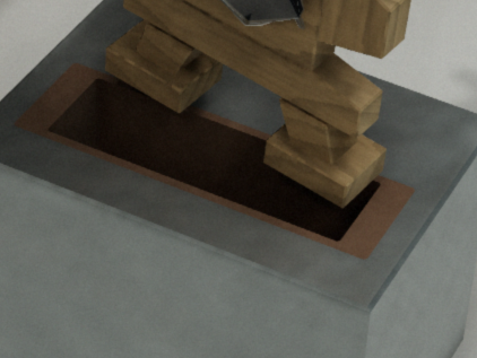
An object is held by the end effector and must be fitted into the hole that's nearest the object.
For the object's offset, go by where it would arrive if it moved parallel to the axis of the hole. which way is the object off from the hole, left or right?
right
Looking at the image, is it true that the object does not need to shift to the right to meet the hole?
Yes
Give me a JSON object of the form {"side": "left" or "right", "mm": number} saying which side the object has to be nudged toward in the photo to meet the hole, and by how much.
{"side": "left", "mm": 4.0}
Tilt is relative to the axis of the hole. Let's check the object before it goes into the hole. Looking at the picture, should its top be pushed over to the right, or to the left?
Left
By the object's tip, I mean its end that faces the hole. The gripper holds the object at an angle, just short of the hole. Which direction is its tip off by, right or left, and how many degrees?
Left, 2 degrees
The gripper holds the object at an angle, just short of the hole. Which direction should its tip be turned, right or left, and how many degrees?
Right, 2 degrees
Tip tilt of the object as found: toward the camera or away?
As found, the tip is tilted 4° away from the camera.
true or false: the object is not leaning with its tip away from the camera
false
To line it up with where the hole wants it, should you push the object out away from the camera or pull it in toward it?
Pull in
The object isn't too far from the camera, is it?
Yes, it is.
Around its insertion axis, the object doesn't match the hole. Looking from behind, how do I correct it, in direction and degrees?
Counter-clockwise by 9°
